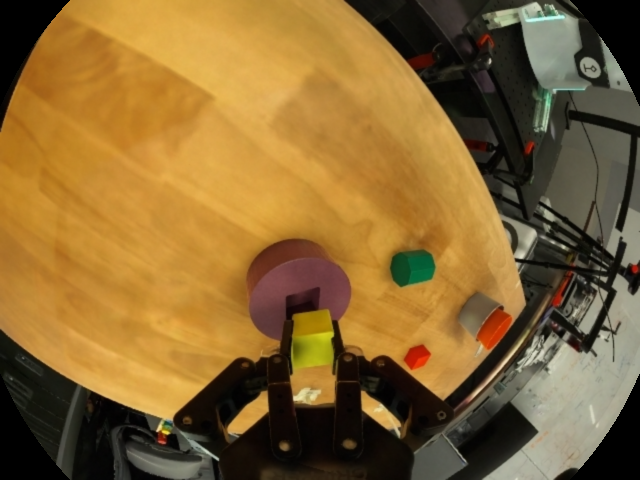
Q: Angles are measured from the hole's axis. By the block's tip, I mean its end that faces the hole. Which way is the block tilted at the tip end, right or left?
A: Right

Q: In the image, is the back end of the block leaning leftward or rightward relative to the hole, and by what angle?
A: Leftward, 10°

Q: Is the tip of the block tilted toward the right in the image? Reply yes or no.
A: yes

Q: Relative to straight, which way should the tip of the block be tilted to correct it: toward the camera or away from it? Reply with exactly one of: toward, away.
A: toward

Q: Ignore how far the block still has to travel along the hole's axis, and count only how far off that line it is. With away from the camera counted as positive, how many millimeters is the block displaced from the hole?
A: 4.4 mm
